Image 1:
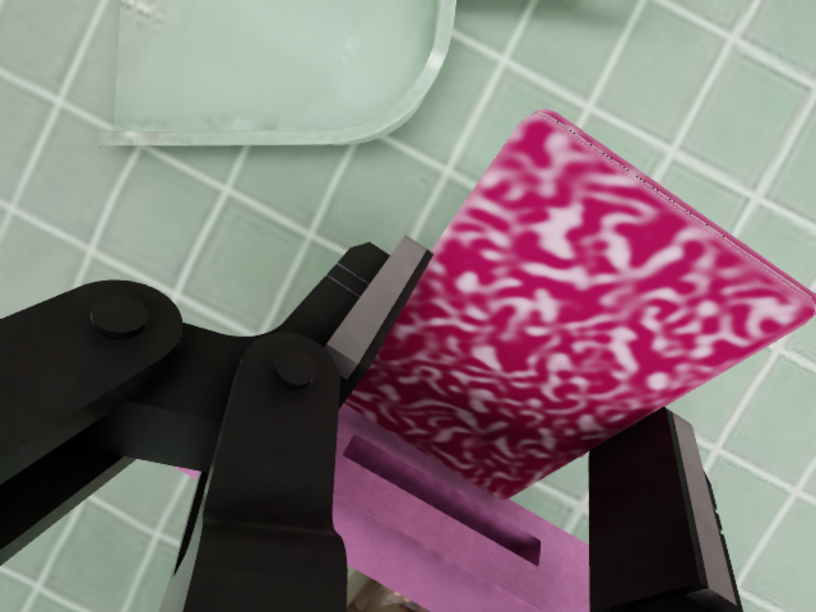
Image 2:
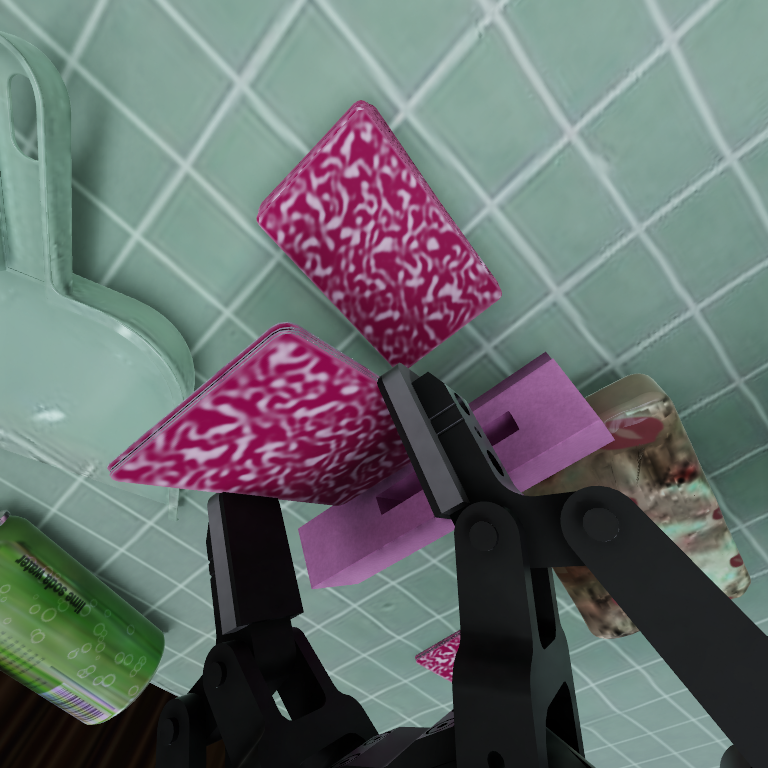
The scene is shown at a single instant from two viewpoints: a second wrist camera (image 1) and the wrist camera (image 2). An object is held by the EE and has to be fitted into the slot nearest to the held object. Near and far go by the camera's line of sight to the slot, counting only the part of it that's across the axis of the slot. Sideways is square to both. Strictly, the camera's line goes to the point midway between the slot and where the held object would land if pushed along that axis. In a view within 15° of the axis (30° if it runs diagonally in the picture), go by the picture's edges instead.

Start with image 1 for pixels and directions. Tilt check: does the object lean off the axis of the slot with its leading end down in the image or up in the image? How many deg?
up, 4 deg
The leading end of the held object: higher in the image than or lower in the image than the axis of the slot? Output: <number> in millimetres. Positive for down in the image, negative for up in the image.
-14.8
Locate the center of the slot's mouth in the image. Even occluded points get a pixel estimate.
x=444, y=499
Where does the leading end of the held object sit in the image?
x=418, y=447
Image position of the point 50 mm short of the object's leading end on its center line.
x=530, y=346
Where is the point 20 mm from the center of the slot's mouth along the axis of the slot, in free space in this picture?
x=481, y=467
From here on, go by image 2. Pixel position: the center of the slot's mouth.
x=441, y=465
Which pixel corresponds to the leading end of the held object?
x=397, y=468
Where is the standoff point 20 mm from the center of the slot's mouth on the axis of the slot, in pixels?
x=413, y=456
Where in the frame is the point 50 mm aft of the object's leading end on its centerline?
x=309, y=442
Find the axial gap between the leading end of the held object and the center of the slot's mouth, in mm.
7.0 mm
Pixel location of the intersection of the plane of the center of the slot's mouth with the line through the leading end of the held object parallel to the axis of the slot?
x=407, y=470
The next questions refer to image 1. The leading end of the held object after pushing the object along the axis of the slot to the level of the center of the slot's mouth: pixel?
x=408, y=458
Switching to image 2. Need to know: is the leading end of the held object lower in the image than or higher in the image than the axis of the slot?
lower
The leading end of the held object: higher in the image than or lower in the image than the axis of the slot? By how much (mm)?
lower, 5.4 mm
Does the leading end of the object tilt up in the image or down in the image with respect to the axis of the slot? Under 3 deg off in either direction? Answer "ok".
ok
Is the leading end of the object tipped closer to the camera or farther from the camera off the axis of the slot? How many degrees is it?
farther, 4 deg
